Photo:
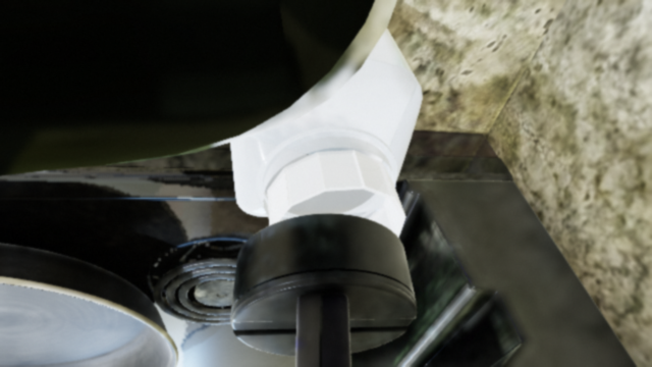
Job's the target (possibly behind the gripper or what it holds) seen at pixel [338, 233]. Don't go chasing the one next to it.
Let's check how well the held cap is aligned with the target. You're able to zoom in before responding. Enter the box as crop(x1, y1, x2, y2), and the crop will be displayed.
crop(140, 37, 470, 367)
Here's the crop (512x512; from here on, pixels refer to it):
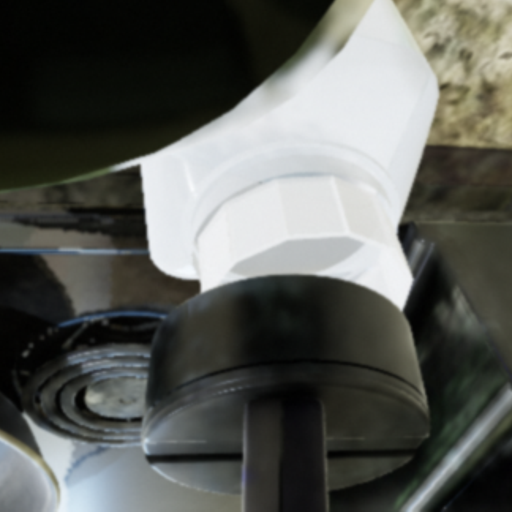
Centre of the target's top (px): x=308, y=304
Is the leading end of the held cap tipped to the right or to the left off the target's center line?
Right
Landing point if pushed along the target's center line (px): x=275, y=308
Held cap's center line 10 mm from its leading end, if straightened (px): x=289, y=392
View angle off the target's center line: 55°
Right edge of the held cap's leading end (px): x=411, y=335
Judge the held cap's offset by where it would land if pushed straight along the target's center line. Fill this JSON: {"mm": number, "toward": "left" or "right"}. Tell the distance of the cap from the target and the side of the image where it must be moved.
{"mm": 7.5, "toward": "right"}
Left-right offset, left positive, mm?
7.5 mm
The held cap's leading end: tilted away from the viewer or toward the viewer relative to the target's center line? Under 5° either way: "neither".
neither
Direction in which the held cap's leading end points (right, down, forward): [-0.06, -0.75, 0.66]
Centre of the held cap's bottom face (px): x=282, y=350
